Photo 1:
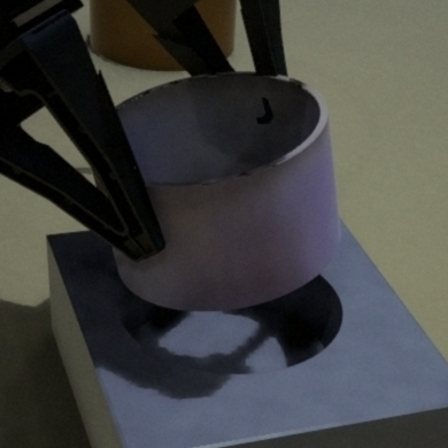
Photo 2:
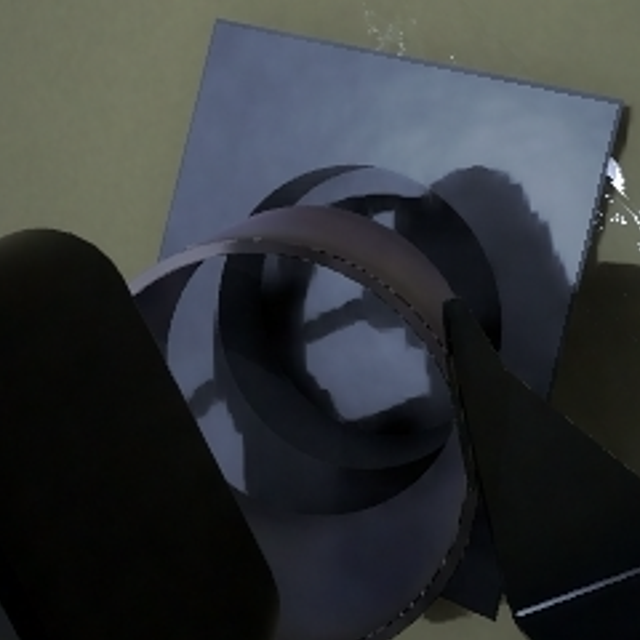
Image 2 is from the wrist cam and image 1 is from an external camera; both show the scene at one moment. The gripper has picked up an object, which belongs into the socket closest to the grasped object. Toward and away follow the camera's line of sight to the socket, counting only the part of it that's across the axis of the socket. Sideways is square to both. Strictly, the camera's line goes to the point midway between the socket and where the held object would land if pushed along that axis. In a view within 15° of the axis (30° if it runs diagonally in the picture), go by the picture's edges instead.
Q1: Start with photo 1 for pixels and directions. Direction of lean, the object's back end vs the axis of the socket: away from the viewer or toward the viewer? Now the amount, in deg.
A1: 0.6° toward
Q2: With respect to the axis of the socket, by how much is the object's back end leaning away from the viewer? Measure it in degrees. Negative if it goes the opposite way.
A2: -0.6
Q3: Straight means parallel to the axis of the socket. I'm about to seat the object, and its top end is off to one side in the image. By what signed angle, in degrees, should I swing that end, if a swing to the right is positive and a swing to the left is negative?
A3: 11.7°
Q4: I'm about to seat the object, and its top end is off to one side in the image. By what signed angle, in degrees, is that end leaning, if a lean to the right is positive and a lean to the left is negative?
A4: -11.7°
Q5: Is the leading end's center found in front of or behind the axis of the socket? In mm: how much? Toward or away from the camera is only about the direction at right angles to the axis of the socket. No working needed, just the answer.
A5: 11.1 mm behind
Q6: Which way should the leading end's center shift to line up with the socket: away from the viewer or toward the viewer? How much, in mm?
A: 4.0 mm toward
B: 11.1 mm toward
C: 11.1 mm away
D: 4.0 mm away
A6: B
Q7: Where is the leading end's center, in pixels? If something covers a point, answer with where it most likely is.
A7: [228, 245]
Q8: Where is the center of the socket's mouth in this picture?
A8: [230, 304]
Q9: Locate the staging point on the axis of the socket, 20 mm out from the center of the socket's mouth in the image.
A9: [233, 257]
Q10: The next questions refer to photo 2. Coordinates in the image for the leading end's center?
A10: [310, 366]
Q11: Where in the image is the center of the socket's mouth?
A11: [350, 313]
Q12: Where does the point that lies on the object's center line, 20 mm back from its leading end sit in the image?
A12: [292, 397]
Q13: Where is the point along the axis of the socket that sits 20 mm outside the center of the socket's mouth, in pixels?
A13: [324, 327]
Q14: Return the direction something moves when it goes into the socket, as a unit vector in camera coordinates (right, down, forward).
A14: [0.33, 0.07, 0.94]
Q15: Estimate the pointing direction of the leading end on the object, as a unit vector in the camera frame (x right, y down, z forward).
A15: [0.15, -0.03, 0.99]
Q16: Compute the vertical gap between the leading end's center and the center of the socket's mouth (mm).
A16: 18.2
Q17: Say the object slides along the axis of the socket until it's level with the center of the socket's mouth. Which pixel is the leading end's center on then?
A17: [335, 350]
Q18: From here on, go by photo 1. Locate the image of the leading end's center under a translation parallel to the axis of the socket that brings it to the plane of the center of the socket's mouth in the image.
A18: [226, 287]
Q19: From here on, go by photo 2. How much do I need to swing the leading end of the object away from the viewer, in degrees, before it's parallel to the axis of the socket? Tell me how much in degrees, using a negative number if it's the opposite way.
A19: -5.5
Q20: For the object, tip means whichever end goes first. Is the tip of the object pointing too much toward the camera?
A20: No
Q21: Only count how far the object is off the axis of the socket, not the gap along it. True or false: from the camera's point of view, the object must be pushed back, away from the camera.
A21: False
